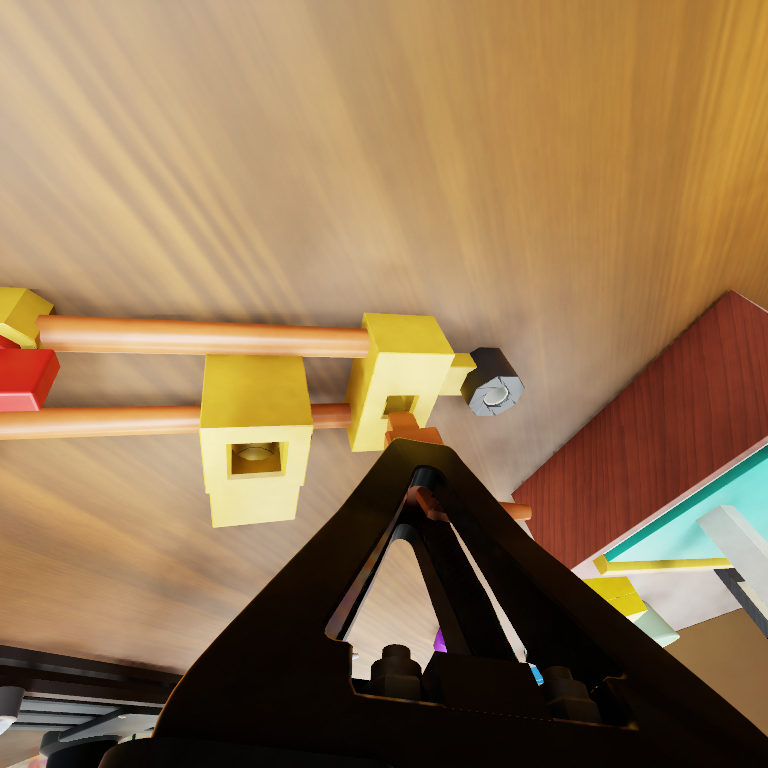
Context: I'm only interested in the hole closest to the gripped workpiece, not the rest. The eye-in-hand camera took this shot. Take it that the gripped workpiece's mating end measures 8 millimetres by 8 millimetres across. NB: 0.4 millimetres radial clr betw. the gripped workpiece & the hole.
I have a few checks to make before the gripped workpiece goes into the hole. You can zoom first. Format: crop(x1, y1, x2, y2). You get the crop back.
crop(340, 380, 440, 480)
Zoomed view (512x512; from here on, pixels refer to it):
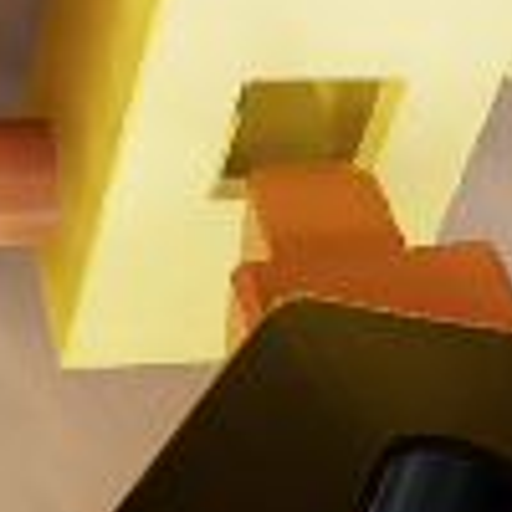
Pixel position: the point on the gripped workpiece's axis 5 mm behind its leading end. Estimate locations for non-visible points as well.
[314, 250]
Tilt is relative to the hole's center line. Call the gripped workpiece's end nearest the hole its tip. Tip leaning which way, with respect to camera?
Away from the camera.
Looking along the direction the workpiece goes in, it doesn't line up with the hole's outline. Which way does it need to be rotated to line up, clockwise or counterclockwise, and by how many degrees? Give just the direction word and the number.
clockwise 7.2
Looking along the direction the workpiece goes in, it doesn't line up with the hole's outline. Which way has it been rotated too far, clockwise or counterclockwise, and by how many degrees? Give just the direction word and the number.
counterclockwise 7.2
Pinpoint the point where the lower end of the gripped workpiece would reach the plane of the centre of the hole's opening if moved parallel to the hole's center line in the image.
[277, 148]
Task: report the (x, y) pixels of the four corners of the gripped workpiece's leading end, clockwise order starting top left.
[244, 158], [353, 149], [343, 235], [236, 245]
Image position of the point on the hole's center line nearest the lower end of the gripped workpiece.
[323, 188]
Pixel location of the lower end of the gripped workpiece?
[294, 197]
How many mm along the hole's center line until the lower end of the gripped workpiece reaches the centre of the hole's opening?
4 mm
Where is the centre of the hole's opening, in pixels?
[305, 139]
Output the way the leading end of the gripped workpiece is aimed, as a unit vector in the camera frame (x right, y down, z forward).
[-0.21, -0.56, 0.80]
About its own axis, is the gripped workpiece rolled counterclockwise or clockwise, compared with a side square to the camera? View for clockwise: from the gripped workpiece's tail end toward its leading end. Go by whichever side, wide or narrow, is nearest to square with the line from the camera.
Clockwise
